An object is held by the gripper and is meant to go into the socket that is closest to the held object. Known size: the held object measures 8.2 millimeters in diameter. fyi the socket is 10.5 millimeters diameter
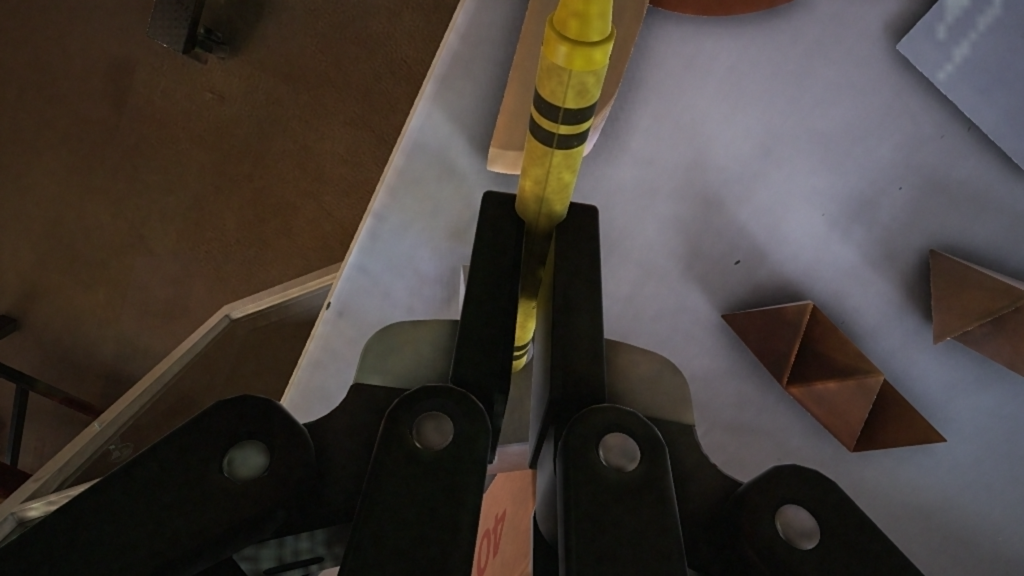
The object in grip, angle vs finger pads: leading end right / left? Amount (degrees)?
Left, 0.3°
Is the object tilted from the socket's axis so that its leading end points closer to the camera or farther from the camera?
Closer
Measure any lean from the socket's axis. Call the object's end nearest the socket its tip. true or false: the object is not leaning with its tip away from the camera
true
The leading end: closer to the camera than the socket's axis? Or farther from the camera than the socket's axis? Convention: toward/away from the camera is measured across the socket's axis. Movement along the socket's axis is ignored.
Closer
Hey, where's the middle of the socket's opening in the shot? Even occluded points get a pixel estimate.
[510, 347]
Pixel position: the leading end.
[507, 357]
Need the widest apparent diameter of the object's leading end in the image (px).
36 px
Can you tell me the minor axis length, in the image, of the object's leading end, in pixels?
32 px
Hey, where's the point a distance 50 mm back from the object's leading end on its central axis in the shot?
[540, 209]
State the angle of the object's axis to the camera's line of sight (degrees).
28.1°
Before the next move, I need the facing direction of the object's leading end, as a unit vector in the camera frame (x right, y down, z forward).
[-0.11, 0.56, 0.82]
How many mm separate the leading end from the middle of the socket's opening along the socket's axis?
1.1 mm
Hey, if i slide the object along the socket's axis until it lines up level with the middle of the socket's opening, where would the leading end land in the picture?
[507, 359]
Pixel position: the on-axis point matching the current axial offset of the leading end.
[511, 345]
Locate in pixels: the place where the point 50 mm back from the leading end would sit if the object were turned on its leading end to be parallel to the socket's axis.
[539, 228]
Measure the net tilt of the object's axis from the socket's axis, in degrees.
4.3°
